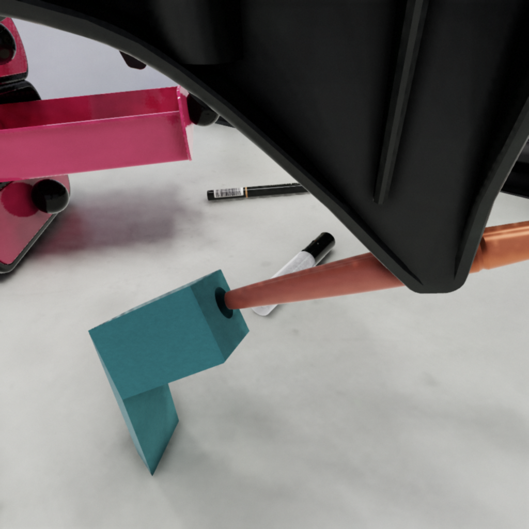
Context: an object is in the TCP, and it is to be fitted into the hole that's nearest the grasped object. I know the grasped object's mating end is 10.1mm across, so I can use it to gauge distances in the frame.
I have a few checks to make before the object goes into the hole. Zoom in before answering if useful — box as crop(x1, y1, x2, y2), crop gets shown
crop(200, 200, 330, 330)
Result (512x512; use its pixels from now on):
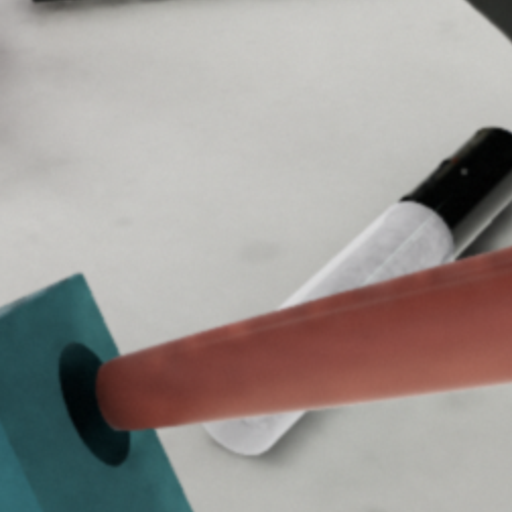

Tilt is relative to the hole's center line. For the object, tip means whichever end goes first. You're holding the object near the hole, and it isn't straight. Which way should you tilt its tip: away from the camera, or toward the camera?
toward

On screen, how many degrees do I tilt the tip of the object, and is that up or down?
10°, down

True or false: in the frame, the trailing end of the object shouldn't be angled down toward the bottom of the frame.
True

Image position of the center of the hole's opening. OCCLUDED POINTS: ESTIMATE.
[95, 403]

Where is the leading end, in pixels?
[103, 397]

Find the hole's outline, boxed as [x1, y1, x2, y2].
[58, 342, 130, 466]

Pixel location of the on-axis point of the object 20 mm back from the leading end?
[316, 355]

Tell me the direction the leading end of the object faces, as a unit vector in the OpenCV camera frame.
[-0.91, 0.21, 0.36]

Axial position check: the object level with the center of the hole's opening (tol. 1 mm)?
yes

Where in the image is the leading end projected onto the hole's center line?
[103, 400]

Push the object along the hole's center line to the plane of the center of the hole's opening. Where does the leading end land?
[95, 401]
